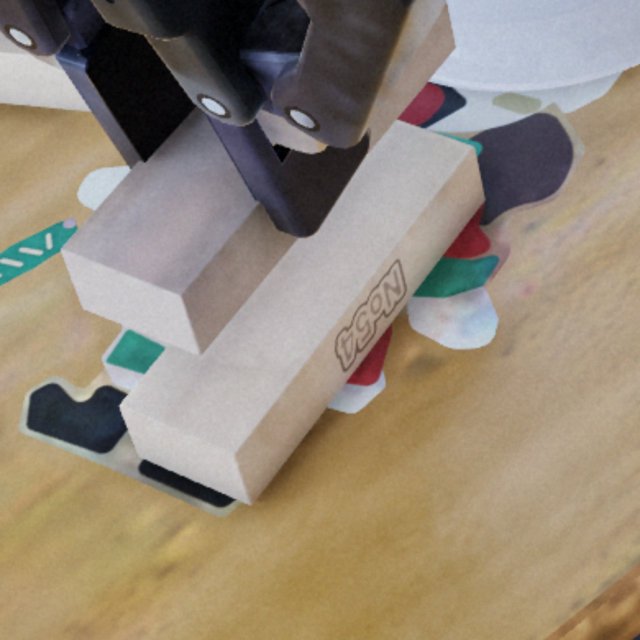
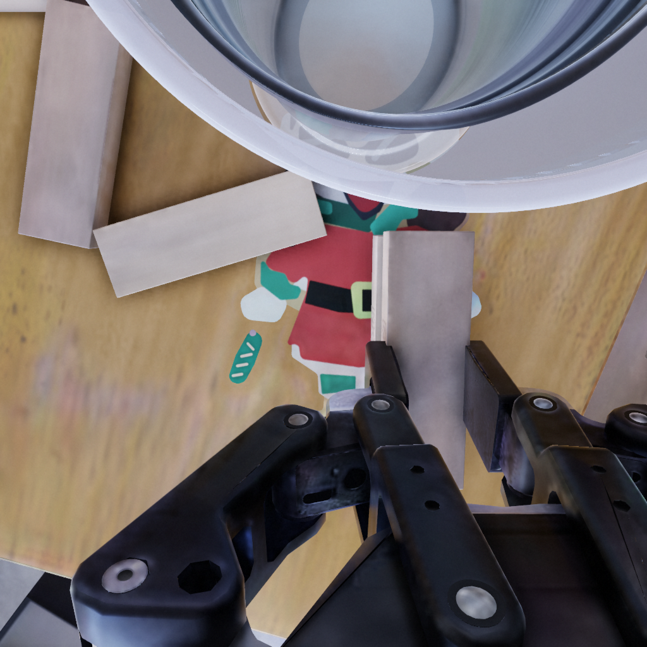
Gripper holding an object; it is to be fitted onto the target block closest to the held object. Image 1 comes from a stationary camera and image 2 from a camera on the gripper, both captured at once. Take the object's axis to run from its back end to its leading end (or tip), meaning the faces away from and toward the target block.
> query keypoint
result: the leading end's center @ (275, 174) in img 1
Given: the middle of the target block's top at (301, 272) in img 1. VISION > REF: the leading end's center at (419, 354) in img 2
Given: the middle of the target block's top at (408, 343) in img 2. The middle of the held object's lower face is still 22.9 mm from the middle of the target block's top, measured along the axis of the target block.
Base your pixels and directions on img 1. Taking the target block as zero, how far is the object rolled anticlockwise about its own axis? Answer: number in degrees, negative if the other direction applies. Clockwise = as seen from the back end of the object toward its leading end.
+0.1

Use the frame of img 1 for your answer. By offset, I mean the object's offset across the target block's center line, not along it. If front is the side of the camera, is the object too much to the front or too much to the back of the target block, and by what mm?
Too much to the back, 1.6 mm.

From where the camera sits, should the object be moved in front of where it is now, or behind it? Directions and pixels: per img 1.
in front

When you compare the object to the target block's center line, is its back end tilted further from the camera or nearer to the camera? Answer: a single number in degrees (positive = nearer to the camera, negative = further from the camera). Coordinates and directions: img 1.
-1.4
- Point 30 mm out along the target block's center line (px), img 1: (266, 152)
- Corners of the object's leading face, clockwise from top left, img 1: (341, 10), (457, 47), (201, 357), (81, 309)
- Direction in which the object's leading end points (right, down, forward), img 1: [0.14, 0.65, 0.75]
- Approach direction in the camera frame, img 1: [0.14, 0.63, 0.76]
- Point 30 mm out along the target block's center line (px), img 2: (426, 364)
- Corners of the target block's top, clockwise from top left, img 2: (376, 234), (448, 234), (439, 445), (371, 445)
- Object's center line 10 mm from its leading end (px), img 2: (425, 361)
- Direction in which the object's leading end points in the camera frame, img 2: [-0.01, -0.15, 0.99]
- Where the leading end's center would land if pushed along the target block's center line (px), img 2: (406, 340)
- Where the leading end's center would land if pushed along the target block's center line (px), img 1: (301, 264)

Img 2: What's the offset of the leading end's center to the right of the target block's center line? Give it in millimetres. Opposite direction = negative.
-0.9

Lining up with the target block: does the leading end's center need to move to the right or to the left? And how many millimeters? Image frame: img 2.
0.9 mm right
